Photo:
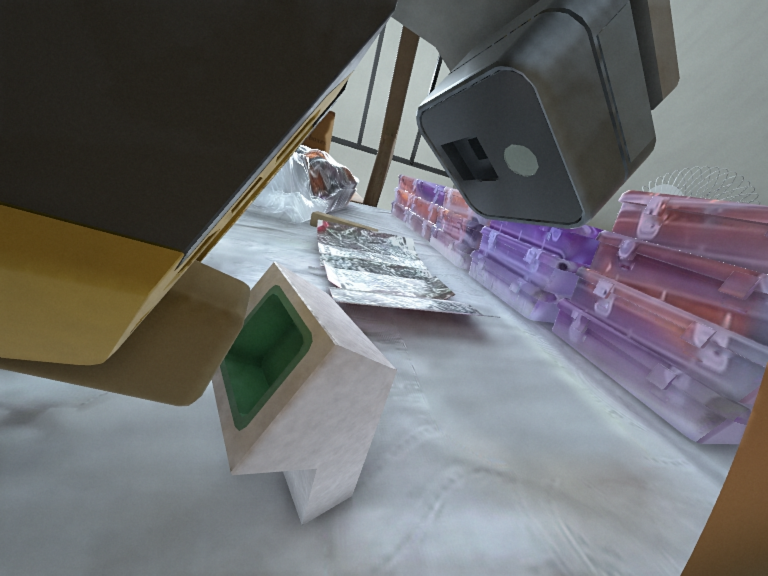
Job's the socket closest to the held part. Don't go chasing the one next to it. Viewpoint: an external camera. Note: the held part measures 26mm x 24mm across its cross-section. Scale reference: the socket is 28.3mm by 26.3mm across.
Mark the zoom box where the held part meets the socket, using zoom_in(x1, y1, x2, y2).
zoom_in(90, 220, 390, 520)
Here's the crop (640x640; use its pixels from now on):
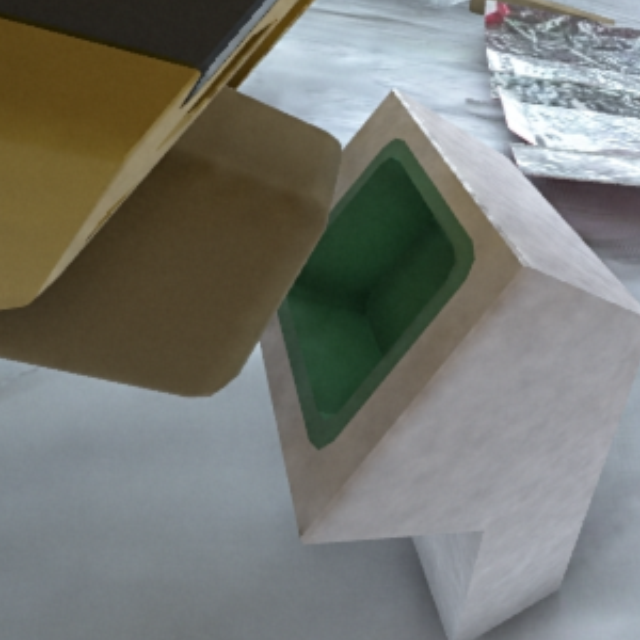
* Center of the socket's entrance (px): [361, 273]
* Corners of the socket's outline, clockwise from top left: [392, 149], [462, 260], [322, 431], [282, 283]
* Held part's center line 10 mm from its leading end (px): [201, 223]
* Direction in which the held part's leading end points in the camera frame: [0.76, 0.44, 0.47]
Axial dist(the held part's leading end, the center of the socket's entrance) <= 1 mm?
No
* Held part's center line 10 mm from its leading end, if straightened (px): [206, 227]
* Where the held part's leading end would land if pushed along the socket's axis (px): [375, 280]
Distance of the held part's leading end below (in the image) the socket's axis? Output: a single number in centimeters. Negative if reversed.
+0.03
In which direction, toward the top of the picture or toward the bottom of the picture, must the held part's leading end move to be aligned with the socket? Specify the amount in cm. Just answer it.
0.03 cm up
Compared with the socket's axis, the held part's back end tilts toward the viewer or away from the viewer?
Away
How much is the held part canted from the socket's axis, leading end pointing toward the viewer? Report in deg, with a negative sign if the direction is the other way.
+21
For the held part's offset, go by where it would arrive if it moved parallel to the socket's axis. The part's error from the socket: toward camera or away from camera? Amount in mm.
Toward camera, 3.7 mm.
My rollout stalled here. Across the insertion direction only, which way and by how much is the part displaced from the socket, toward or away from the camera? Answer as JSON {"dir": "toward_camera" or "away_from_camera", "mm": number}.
{"dir": "toward_camera", "mm": 3.7}
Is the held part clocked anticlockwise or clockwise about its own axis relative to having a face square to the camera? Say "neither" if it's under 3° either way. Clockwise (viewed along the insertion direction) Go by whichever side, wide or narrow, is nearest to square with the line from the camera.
Clockwise
